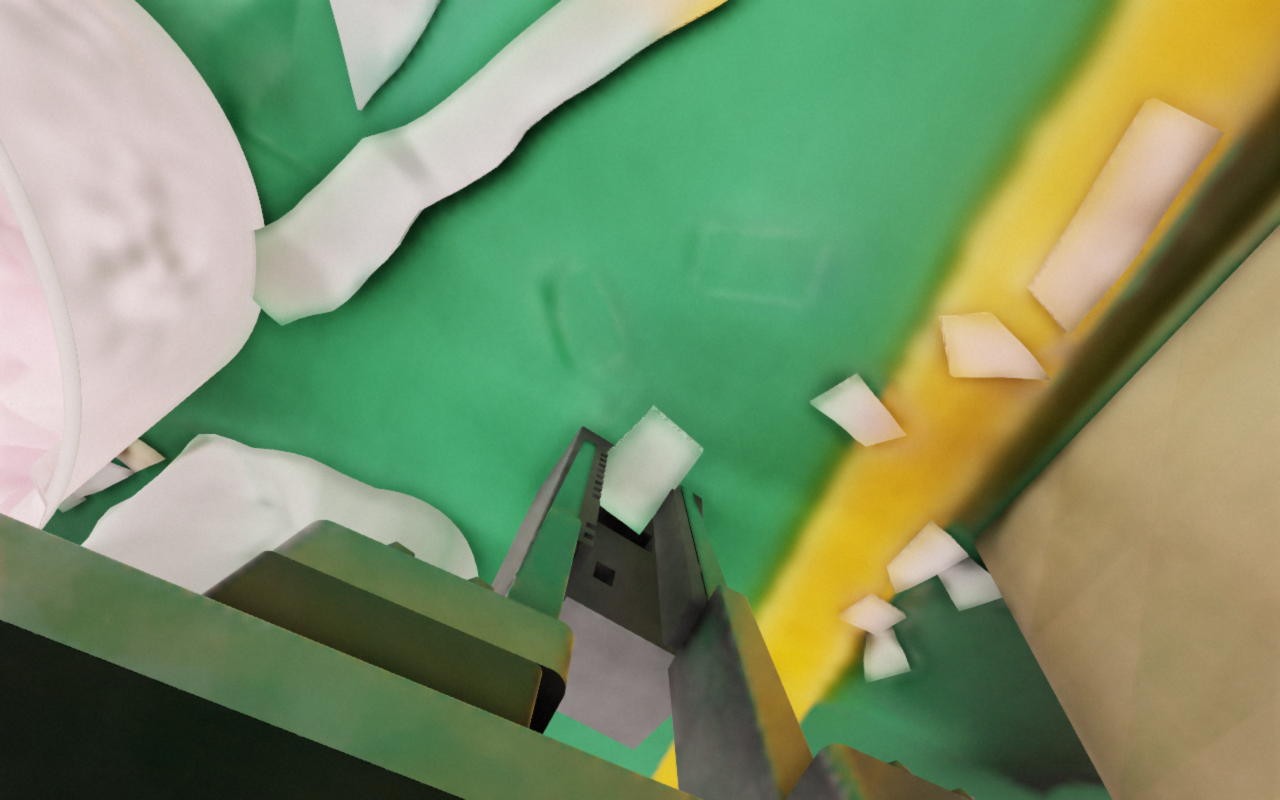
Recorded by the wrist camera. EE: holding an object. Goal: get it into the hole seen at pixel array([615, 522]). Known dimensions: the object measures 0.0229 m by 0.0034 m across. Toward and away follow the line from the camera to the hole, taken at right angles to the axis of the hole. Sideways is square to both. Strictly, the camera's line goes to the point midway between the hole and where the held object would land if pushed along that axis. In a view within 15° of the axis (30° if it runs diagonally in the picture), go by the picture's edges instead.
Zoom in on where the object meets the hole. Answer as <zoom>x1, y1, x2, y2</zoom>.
<zoom>450, 360, 710, 620</zoom>
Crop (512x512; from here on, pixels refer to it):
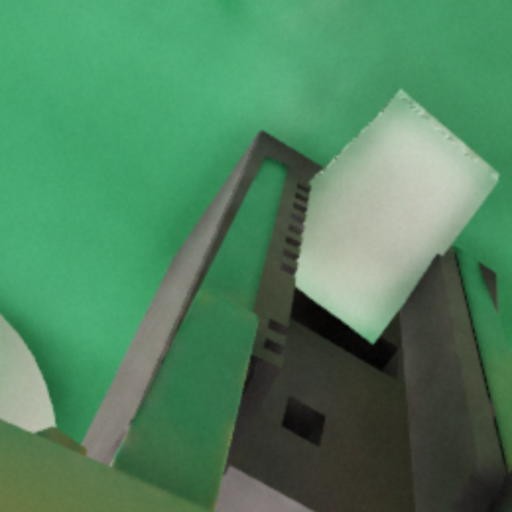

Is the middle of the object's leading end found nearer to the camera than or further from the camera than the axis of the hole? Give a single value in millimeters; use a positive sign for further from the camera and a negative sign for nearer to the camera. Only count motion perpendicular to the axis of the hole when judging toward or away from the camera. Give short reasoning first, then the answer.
Leading end at (313, 293), hole at (325, 320)
Gap along the axis ≈ 9.5 mm
Pushed straight in, it lands at (281, 335)
Its miss has a component of 39.3 px nearer to the camera
Scale that way ≈ 3.78 px/mm
Offset = 39.3 / 3.78 = 10.4 mm
=> -10.4

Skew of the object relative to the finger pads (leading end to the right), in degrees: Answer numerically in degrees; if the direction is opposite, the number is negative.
-9

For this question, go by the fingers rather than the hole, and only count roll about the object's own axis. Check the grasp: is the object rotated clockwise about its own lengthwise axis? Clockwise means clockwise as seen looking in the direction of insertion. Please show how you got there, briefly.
Across its leading end, its midline runs from (252, 246) to (374, 339)
Square in the fingers, that would run from (249, 252) to (376, 332)
So it's rolled about 8° clockwise
=> yes

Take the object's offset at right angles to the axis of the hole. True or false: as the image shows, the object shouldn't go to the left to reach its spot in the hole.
True

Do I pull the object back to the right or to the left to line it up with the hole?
right

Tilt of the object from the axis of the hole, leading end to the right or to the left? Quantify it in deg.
left, 3°

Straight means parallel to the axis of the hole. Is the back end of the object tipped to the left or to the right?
right

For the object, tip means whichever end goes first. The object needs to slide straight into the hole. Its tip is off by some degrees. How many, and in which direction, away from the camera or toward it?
3 degrees, away from the camera.

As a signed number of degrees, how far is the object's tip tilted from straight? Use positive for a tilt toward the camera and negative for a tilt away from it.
-3°

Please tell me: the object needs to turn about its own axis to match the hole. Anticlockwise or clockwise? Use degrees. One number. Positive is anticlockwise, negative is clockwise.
+8

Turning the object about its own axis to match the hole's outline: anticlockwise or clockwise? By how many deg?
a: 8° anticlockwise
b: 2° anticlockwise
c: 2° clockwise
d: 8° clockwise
a

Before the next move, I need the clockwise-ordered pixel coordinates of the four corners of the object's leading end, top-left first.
(256, 241), (376, 333), (371, 345), (249, 251)

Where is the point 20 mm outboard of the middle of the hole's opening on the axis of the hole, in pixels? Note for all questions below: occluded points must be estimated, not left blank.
(393, 234)

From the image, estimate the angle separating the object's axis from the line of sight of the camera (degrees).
54°

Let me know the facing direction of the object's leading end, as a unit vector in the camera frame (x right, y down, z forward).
[-0.57, 0.71, 0.42]

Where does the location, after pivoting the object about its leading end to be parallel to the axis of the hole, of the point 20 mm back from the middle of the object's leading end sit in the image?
(386, 197)

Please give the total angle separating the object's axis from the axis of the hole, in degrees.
4°
